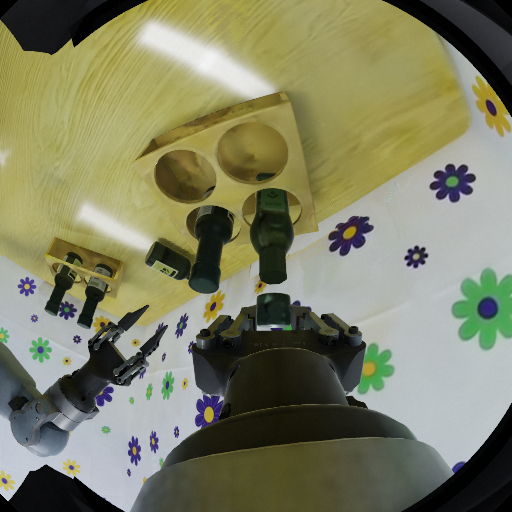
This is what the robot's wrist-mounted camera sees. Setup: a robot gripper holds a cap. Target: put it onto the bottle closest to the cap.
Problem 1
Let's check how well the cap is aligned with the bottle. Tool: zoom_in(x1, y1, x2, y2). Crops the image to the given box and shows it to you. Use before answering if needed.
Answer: zoom_in(230, 250, 330, 350)
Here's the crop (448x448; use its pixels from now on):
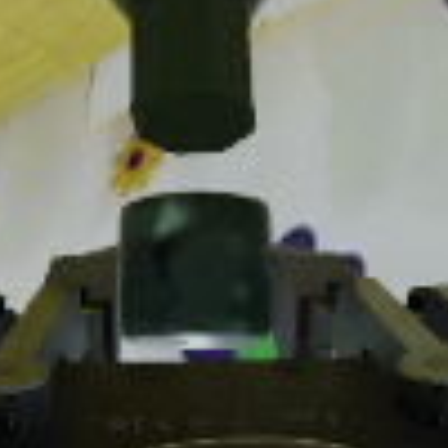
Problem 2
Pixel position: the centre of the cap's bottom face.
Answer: (194, 205)
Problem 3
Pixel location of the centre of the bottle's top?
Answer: (194, 121)
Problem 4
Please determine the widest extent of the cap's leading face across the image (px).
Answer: 149 px
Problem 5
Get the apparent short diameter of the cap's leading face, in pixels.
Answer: 35 px
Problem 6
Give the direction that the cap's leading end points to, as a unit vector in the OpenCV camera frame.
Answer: [0.01, -0.92, 0.40]
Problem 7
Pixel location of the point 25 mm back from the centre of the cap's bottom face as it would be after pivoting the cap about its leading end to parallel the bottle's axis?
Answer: (197, 315)
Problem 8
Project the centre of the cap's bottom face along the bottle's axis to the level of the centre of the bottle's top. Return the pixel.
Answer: (193, 161)
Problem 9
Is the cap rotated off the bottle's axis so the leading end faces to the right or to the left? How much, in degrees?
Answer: 0 degrees
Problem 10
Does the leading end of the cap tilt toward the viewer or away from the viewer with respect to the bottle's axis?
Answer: Toward
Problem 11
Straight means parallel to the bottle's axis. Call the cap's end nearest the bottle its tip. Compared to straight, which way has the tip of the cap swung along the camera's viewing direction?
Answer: Toward the camera
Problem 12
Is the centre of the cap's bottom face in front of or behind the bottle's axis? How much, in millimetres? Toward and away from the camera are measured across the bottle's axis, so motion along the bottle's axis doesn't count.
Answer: Behind, 15.4 mm
